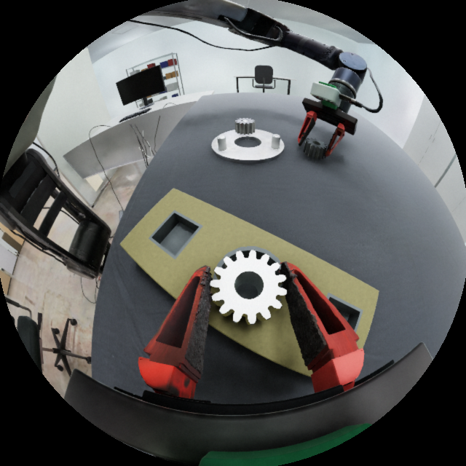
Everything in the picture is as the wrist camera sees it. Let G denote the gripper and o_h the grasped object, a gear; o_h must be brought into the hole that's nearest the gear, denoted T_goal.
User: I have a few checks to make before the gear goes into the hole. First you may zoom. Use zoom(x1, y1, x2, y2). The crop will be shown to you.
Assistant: zoom(170, 220, 320, 370)
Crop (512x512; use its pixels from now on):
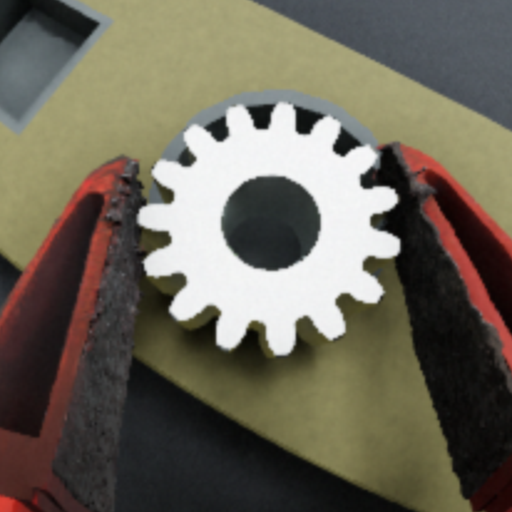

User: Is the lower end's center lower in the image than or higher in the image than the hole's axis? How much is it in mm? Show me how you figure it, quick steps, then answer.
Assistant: Lower end at x=263, y=252, hole at x=275, y=201
Gap along the axis ≈ 0.8 mm
Pushed straight in, it lands at x=263, y=252
Its miss has a component of 50.7 px down in the image
Scale that way ≈ 4.76 px/mm
Offset = 50.7 / 4.76 = 10.7 mm
Final answer: 10.7 mm lower
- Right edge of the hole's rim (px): x=382, y=195
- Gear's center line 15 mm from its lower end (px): x=267, y=235
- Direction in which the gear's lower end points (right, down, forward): [0.03, 0.53, 0.85]
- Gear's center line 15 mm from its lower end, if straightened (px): x=265, y=236
